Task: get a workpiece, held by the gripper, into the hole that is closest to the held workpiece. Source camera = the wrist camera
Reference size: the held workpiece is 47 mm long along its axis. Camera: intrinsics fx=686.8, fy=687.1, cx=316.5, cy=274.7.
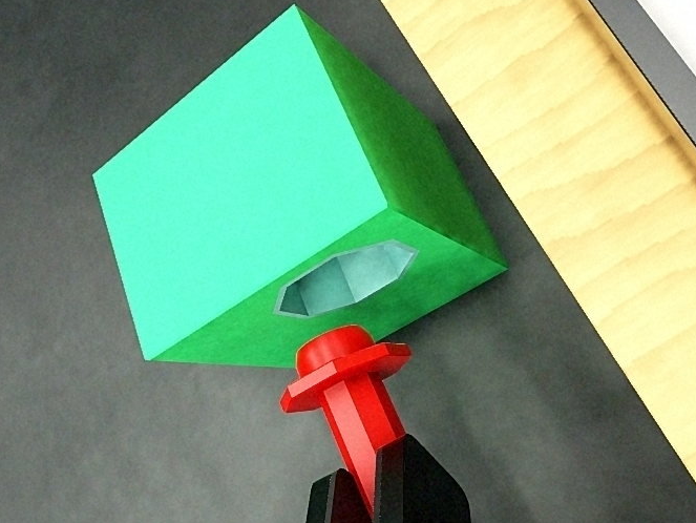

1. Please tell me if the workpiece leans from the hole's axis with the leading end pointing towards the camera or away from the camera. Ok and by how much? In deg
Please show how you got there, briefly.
If it were straight, the workpiece would be seen about 74° from end-on
It's seen about 75° from end-on
Its tail end leans 75 - 74 = 1° away from the camera, so its leading end points towards the camera
Answer: Towards, 1°
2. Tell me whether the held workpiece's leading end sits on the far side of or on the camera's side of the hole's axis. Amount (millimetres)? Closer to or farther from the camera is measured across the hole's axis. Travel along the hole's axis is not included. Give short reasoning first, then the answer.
Leading end at (329, 340), hole at (345, 282)
Gap along the axis ≈ 10.1 mm
Pushed straight in, it lands at (313, 300)
Its miss has a component of 4.6 px away from the camera
Scale that way ≈ 1.52 px/mm
Offset = 4.6 / 1.52 = 3.0 mm
Answer: Far side, 3.0 mm
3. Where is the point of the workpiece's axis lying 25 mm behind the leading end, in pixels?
(375, 448)
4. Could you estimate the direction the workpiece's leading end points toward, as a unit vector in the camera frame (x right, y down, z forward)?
[-0.38, -0.86, 0.34]
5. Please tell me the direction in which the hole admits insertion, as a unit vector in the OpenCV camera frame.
[-0.35, -0.86, 0.37]
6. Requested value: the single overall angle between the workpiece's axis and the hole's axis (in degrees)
2°
